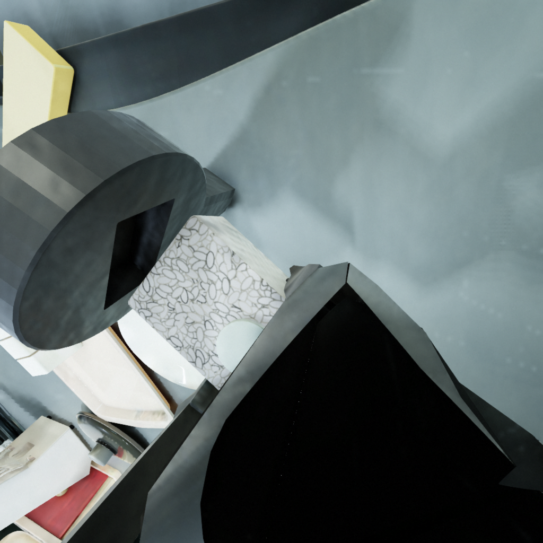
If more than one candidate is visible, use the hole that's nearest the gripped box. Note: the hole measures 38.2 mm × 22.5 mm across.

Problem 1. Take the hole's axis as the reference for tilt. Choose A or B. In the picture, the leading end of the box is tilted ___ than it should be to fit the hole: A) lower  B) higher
B
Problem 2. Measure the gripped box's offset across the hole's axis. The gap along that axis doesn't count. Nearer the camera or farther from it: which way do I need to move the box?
Nearer the camera.
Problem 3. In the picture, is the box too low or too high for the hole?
It's too high in the picture.
